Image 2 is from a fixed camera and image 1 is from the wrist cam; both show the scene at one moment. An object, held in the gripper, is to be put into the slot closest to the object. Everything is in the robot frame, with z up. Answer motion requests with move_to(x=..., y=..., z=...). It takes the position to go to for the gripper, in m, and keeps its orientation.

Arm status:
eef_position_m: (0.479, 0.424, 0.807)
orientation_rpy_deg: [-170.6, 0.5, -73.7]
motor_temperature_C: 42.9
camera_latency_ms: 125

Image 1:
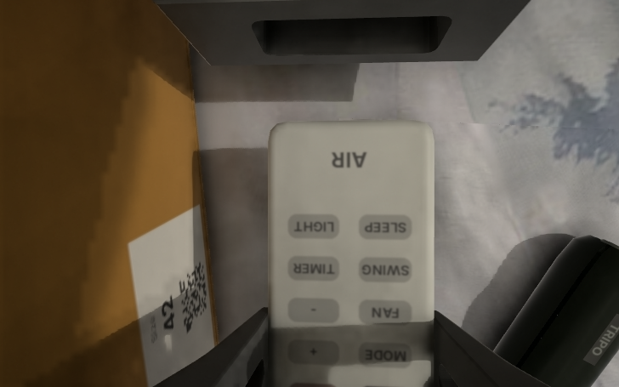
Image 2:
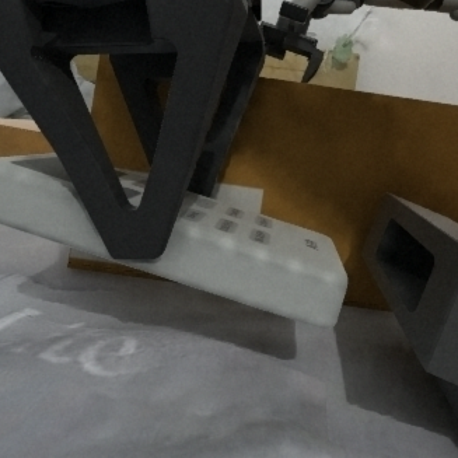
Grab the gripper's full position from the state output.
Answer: (0.479, 0.424, 0.807)
